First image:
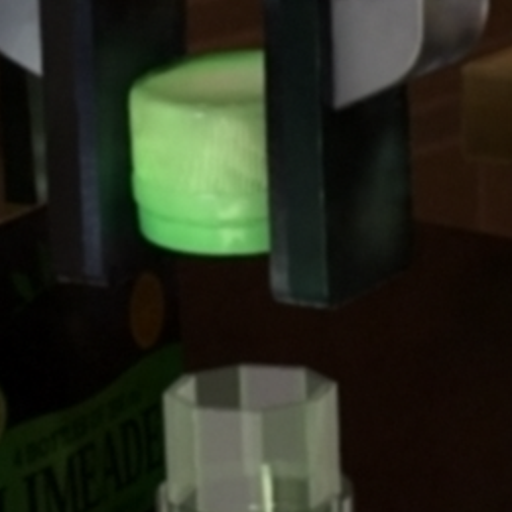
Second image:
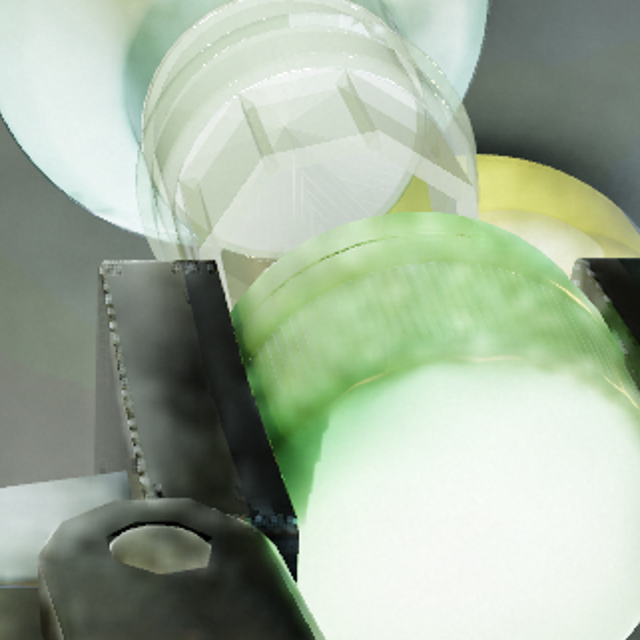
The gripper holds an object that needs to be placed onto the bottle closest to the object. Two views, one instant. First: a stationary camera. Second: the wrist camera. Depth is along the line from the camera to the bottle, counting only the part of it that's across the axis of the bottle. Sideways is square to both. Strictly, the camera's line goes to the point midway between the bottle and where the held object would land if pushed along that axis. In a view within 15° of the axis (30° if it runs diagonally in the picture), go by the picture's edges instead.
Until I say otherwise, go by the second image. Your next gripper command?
Tilt the object's tail end 4 degrees nearer to the camera, pivoting on its leading end. Then guide it straight on.
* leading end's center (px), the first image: (244, 220)
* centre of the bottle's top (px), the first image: (249, 387)
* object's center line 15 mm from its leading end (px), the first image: (236, 100)
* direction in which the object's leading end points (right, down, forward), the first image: [0.09, 0.93, 0.36]
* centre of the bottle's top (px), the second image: (346, 271)
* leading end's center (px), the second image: (401, 393)
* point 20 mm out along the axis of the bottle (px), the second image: (397, 391)
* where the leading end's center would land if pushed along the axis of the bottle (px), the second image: (348, 268)
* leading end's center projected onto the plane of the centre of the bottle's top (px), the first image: (251, 387)
